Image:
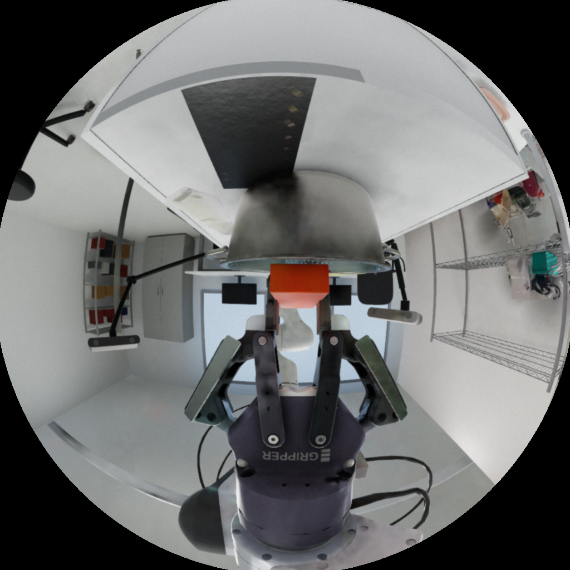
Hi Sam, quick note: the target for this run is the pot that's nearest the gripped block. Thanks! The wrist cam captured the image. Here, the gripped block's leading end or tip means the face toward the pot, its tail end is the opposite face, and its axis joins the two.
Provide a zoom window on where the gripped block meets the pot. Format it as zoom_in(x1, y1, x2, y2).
zoom_in(120, 140, 420, 440)
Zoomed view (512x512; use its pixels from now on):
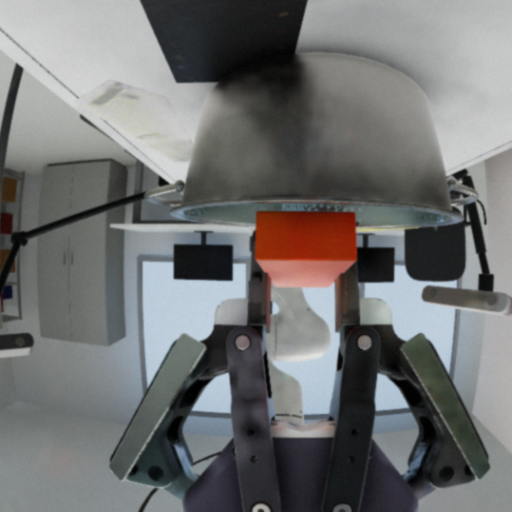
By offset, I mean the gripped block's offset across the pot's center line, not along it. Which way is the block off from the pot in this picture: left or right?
left
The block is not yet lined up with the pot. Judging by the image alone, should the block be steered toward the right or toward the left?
Toward the right
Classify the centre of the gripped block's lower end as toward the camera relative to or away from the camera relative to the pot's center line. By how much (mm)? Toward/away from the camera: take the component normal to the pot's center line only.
Can't tell exactly from this view: somewhere between 17.0 mm toward and 2.0 mm away. A closer look or another angle would help.
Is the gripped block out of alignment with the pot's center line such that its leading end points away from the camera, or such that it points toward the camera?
away
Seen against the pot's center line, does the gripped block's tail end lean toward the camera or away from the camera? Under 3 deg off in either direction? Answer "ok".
toward
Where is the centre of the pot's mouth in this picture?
(316, 219)
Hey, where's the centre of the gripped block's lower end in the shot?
(303, 242)
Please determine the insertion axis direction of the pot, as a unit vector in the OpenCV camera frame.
[0.02, -1.00, 0.01]
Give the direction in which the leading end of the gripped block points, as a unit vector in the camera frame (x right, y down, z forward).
[0.02, -0.98, 0.20]
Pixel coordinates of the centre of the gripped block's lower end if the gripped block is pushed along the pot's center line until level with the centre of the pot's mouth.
(303, 217)
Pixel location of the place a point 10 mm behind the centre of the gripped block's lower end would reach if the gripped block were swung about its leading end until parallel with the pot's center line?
(302, 267)
